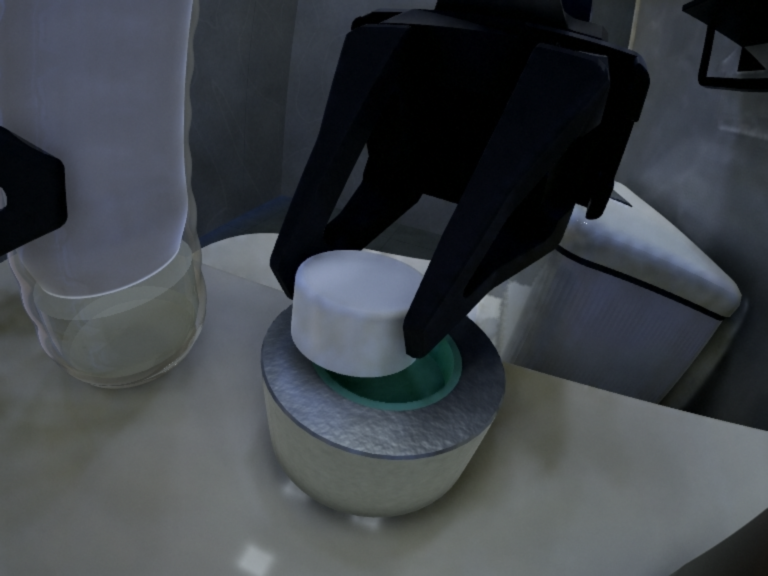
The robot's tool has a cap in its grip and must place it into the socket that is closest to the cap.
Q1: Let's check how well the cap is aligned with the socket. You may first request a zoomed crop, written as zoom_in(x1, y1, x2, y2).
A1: zoom_in(220, 230, 520, 530)
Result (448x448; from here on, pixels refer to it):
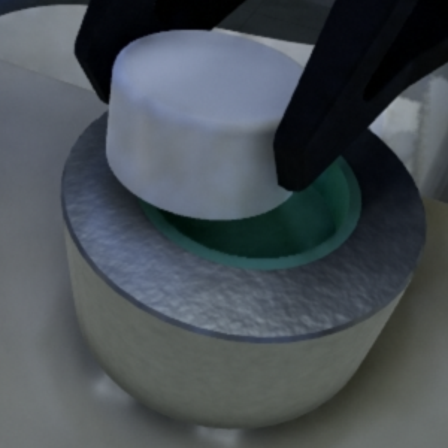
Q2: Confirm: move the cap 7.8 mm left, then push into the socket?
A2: Not yet. That move goes the wrong way. Swing the cap's rear end 5° towards the camera, pivoting on its lower end. Shift the cap 7.8 mm right. Then guide it straight in.
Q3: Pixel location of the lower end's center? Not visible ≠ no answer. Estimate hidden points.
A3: (204, 154)
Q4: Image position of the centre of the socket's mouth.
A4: (249, 178)
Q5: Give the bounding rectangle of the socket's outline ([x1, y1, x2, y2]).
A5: [146, 118, 349, 258]
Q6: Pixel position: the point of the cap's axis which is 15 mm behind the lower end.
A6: (219, 68)
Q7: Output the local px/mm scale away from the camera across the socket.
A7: 4.1
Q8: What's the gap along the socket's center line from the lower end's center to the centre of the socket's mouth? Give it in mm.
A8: 3.4 mm
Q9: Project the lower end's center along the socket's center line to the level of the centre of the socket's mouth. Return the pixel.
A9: (202, 170)
